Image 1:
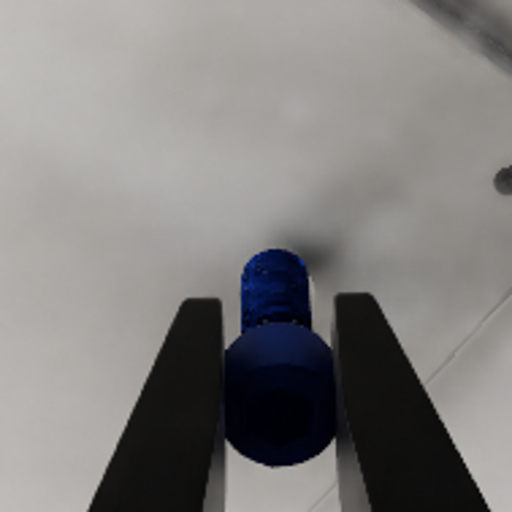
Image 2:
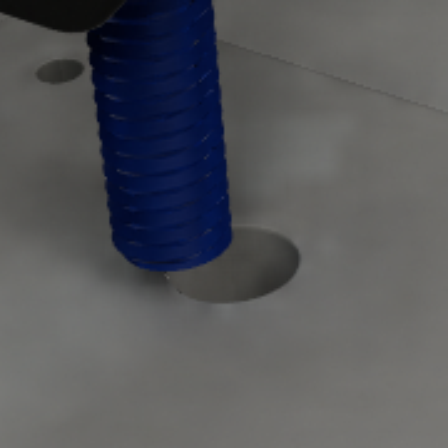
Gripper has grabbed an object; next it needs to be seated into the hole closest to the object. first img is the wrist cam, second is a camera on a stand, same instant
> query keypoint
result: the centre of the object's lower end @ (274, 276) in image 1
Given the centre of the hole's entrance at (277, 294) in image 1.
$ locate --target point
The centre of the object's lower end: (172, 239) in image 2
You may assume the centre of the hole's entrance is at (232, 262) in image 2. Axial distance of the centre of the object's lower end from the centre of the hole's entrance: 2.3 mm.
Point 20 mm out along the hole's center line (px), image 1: (280, 388)
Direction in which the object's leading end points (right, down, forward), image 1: [-0.01, -0.32, 0.95]
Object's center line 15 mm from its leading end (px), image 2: (150, 28)
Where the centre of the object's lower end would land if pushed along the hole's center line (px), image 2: (175, 268)
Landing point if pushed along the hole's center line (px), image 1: (274, 266)
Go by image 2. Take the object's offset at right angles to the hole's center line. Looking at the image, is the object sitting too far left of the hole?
Yes
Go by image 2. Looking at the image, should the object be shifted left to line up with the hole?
No
